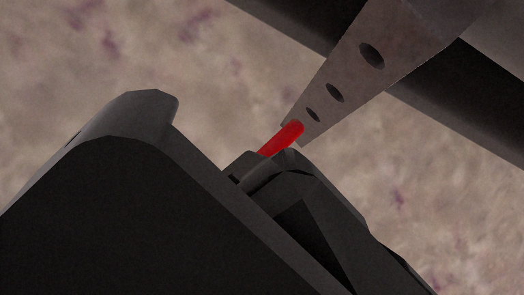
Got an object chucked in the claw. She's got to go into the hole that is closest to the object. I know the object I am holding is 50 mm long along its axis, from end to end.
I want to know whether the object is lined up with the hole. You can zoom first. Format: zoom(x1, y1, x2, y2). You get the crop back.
zoom(270, 50, 380, 160)
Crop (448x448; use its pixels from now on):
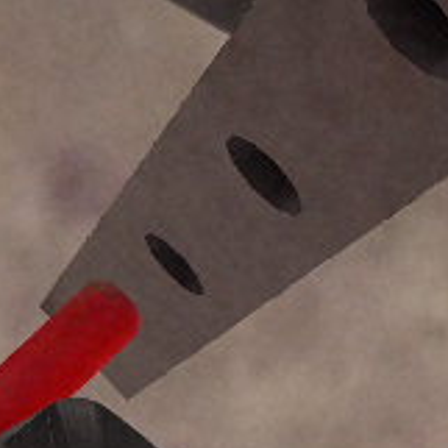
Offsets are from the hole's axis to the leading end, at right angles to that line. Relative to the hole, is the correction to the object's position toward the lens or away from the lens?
Away from the lens
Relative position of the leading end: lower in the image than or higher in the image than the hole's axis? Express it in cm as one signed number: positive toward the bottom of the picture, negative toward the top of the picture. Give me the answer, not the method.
-0.04
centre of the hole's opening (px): [263, 175]
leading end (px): [126, 297]
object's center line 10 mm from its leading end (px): [40, 376]
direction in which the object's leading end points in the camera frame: [0.73, -0.67, 0.15]
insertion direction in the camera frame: [0.73, -0.67, 0.13]
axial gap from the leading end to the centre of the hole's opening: 1.67 cm
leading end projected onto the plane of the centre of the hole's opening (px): [266, 167]
